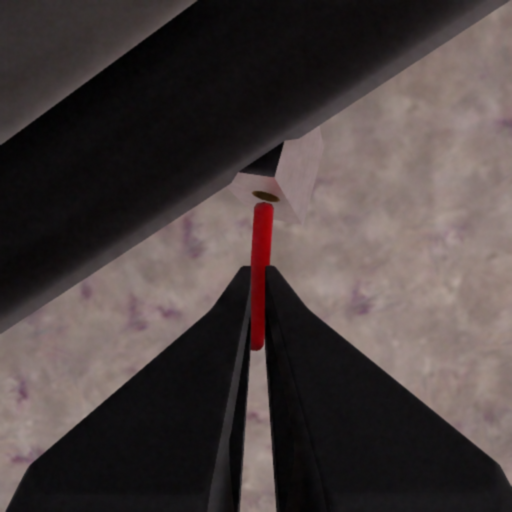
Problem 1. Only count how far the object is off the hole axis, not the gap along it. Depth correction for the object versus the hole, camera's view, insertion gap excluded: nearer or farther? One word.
farther

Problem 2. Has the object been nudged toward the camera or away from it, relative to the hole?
Toward it

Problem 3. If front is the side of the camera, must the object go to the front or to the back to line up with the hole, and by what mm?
To the back, 2.9 mm.

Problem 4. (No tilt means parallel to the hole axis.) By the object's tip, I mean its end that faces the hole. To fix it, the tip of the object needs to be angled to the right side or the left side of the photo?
It needs to be angled to the right side.

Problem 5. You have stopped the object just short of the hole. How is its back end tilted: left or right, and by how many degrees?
Right, 12°

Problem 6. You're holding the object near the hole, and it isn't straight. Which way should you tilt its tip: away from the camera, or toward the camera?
away

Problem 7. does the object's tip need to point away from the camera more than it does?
yes

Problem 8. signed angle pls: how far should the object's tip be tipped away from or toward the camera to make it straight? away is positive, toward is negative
+15°
